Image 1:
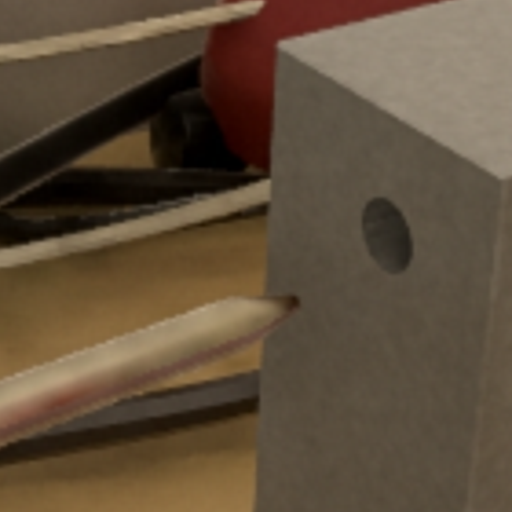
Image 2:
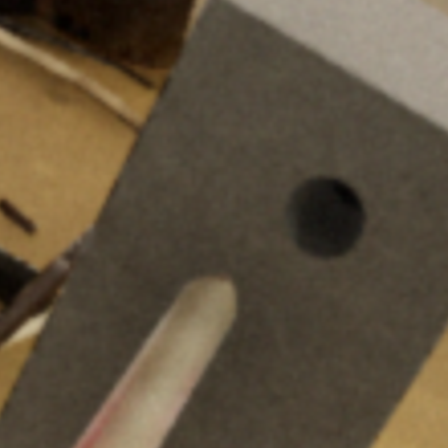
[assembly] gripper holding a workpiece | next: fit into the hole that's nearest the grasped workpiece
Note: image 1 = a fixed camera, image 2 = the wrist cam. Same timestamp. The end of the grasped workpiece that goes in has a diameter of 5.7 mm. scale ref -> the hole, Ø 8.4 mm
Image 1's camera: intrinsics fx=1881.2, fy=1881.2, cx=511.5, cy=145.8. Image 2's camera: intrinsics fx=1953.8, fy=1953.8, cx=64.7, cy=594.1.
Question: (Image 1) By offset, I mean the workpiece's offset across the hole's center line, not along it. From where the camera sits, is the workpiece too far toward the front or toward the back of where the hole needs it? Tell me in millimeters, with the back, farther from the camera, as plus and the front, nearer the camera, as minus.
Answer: +9.0 mm
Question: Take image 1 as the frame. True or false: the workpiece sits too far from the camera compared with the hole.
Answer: True
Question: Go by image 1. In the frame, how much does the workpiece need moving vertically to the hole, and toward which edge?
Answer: 3.5 mm, toward the top edge
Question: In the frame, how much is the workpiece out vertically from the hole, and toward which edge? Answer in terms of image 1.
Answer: 3.5 mm, toward the bottom edge
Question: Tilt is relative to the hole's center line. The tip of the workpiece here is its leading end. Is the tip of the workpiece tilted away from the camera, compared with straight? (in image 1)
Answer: Yes
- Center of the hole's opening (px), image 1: (386, 235)
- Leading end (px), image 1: (294, 302)
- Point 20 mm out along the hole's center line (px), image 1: (230, 289)
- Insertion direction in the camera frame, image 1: [0.73, -0.23, 0.64]
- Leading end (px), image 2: (223, 281)
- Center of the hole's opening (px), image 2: (323, 218)
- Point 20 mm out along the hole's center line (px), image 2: (271, 275)
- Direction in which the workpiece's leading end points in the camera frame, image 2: [0.26, -0.44, 0.86]
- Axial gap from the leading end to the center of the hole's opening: 7.9 mm
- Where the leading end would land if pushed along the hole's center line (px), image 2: (244, 259)
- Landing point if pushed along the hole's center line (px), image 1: (352, 282)
